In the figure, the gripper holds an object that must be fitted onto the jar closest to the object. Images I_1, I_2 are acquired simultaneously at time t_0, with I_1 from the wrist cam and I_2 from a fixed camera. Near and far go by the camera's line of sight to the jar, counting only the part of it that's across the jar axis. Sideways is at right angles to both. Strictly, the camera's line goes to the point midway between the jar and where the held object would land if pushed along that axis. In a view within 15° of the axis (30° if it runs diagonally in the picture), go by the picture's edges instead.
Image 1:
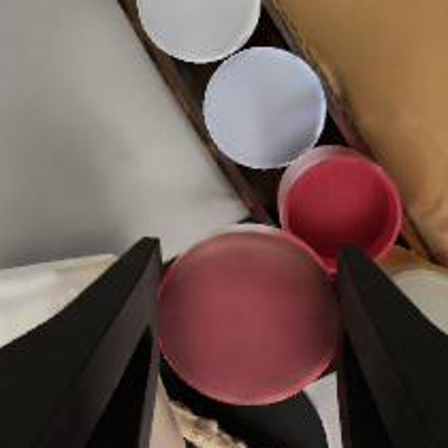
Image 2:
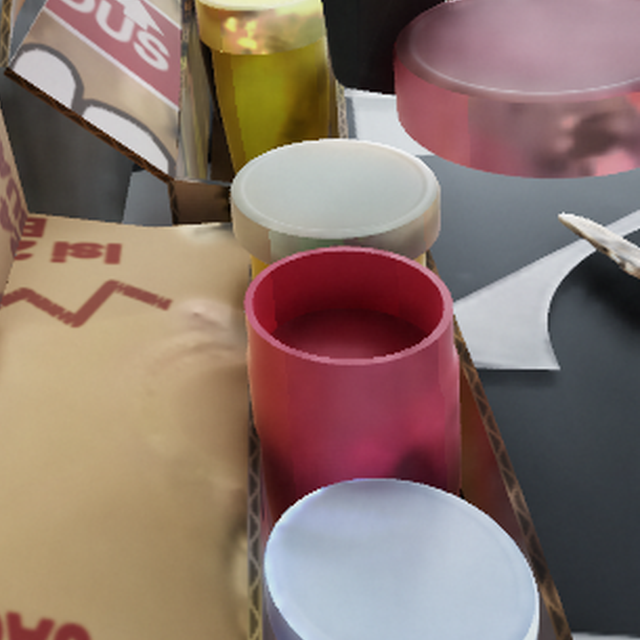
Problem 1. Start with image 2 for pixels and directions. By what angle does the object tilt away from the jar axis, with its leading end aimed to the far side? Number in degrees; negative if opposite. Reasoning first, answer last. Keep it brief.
If it were straight, the object would be seen about 63° from end-on
It's seen about 61° from end-on
Its back end leans 63 - 61 = 2° to the near side, so its leading end points to the far side
So: 2
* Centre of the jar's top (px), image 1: (342, 215)
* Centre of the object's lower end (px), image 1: (249, 308)
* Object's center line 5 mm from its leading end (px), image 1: (248, 315)
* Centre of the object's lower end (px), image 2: (542, 108)
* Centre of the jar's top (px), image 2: (345, 301)
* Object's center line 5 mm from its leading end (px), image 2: (542, 68)
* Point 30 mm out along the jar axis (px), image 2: (329, 87)
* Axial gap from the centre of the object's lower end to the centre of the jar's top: 25.1 mm
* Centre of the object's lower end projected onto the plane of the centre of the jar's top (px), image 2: (540, 293)
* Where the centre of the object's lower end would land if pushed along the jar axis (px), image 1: (251, 273)
